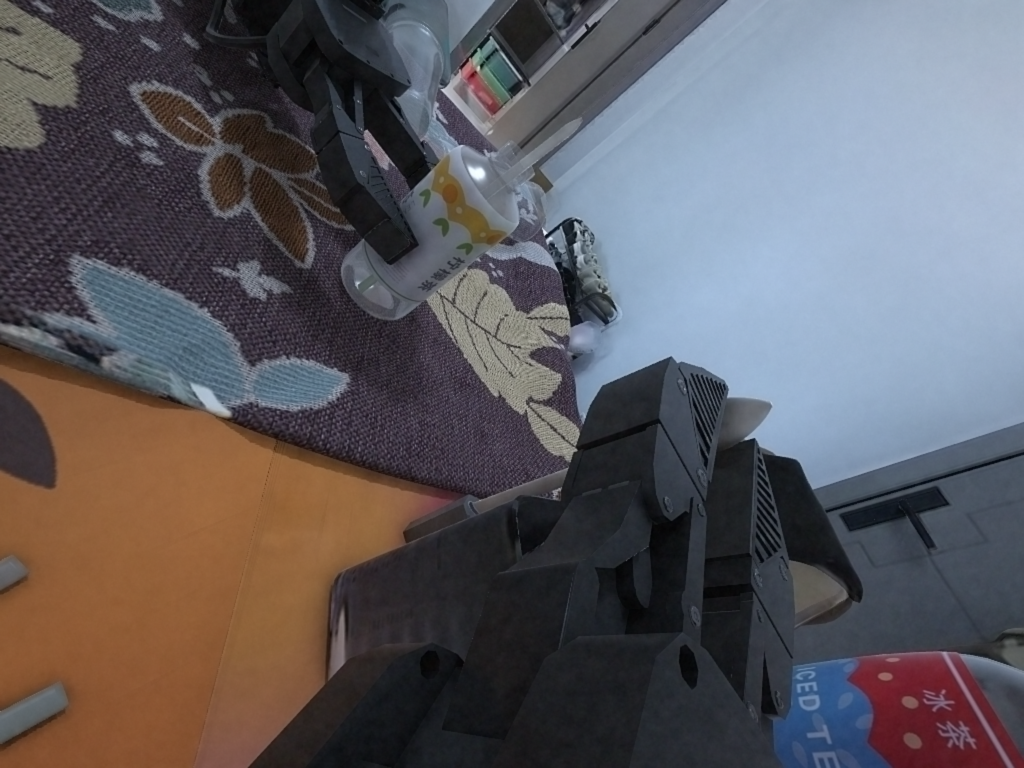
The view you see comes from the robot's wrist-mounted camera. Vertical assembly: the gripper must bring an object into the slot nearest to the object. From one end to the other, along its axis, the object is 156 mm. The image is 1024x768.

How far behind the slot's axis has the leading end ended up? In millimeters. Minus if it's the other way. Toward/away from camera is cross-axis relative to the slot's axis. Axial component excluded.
-5.2
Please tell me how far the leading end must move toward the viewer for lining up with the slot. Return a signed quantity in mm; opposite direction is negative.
-5.2
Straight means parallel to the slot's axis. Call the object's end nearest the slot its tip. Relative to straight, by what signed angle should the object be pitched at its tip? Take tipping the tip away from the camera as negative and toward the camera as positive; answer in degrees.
+4°
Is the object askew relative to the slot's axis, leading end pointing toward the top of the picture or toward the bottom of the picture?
up
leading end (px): x=476, y=508
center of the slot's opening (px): x=474, y=509
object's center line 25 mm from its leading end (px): x=509, y=497
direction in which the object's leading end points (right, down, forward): [-0.73, 0.40, 0.55]
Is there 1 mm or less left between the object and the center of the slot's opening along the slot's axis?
no
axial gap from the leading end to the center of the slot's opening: 6.0 mm
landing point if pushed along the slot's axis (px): x=469, y=512
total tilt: 5 degrees
